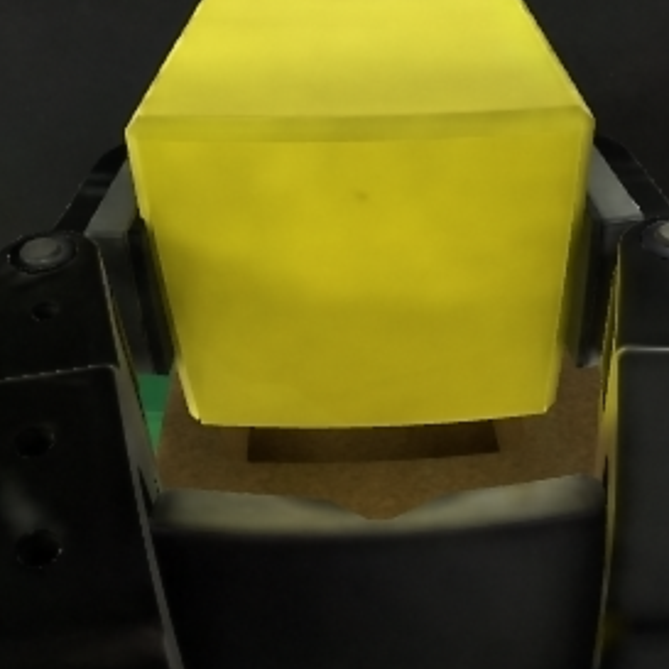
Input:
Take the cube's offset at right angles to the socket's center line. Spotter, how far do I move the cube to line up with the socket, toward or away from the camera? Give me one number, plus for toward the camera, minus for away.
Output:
-14 mm
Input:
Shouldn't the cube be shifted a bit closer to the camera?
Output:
No
